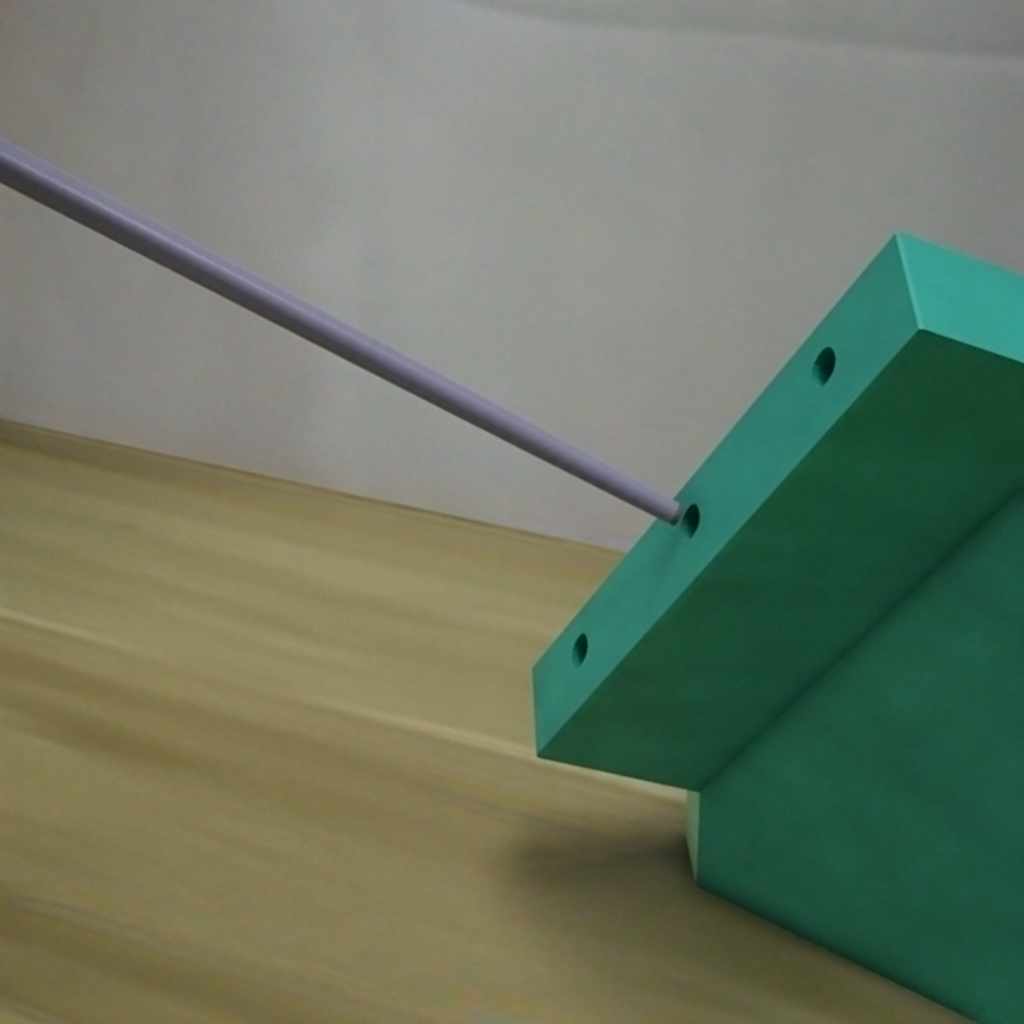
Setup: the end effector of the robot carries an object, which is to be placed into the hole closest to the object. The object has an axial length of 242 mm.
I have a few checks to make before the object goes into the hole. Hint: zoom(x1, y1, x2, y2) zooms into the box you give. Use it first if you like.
zoom(510, 390, 720, 600)
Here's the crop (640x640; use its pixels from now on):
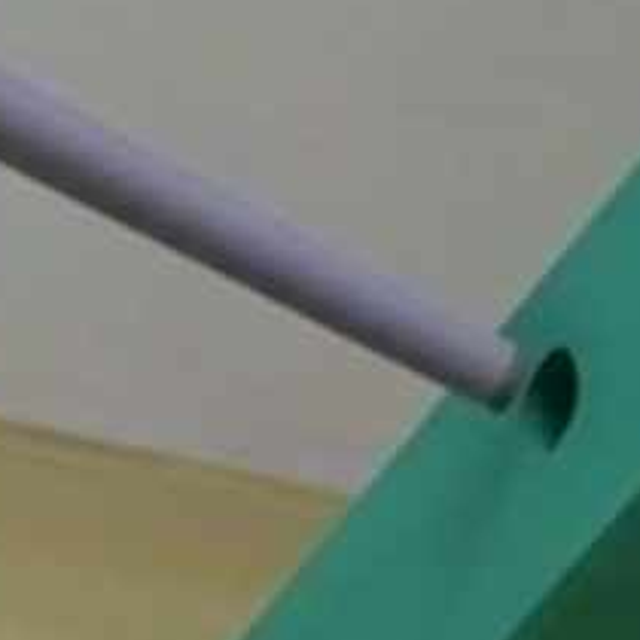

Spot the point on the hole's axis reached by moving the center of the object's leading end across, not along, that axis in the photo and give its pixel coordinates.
(516, 395)

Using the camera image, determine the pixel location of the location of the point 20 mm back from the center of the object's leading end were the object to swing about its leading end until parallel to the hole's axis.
(203, 299)

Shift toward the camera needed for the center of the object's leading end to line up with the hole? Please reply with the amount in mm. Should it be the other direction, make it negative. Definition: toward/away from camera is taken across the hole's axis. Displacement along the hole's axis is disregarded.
0.2

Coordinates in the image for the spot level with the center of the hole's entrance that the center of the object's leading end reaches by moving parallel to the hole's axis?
(549, 394)

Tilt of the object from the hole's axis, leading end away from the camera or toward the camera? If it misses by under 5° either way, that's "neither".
Toward

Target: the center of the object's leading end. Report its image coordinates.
(517, 385)

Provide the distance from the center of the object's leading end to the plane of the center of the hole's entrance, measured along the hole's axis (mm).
2.1 mm

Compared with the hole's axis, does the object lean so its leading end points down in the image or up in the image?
Down

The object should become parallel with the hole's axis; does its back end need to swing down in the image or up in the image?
Down

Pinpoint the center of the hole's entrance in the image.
(548, 404)

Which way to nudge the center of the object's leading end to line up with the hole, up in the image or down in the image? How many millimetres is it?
Down, 0.5 mm
